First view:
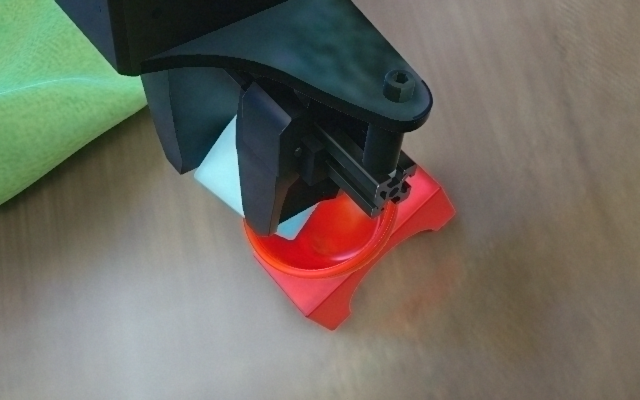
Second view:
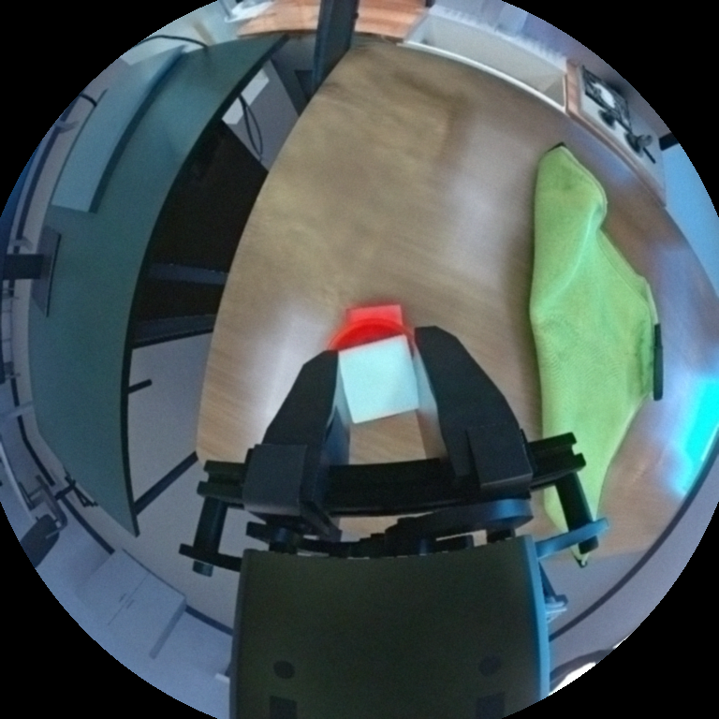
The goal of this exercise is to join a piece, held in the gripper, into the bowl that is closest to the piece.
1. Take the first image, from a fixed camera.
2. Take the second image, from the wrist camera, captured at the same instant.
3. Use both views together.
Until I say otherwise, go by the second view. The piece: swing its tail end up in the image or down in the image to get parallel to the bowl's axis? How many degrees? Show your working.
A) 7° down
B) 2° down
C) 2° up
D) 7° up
Leading end at (379, 371)
20 mm back along its center line: (379, 379)
If it were straight, that would be at (379, 386)
The difference has a component of 6.9 px up in the image
At about 3.0 px/mm, that's 6.9 / 3.0 = 2.3 mm
Its tail end leans asin(2.3 / 20) = 7° that way, so its leading end points down in the image
=> A

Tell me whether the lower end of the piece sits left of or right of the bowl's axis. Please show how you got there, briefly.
Leading end at (379, 371), bowl at (374, 371)
Gap along the axis ≈ 12.7 mm
Pushed straight in, it lands at (379, 364)
Its miss has a component of 5.1 px right
Scale that way ≈ 2.26 px/mm
Offset = 5.1 / 2.26 = 2.3 mm
=> Right

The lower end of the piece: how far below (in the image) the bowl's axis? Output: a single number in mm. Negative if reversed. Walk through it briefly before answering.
Leading end at (379, 371), bowl at (374, 371)
Gap along the axis ≈ 12.7 mm
Pushed straight in, it lands at (379, 364)
Its miss has a component of 6.8 px up in the image
Scale that way ≈ 2.21 px/mm
Offset = 6.8 / 2.21 = 3.1 mm
=> -3.1
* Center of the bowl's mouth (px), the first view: (316, 197)
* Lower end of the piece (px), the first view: (288, 184)
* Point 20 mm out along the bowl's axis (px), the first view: (292, 173)
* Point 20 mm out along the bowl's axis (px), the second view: (373, 384)
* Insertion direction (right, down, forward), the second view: [0.08, -0.19, 0.98]
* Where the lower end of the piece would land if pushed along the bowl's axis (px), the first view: (304, 198)

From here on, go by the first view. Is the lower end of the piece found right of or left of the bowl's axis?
Left

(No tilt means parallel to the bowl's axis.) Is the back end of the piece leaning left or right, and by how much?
Left, 5°
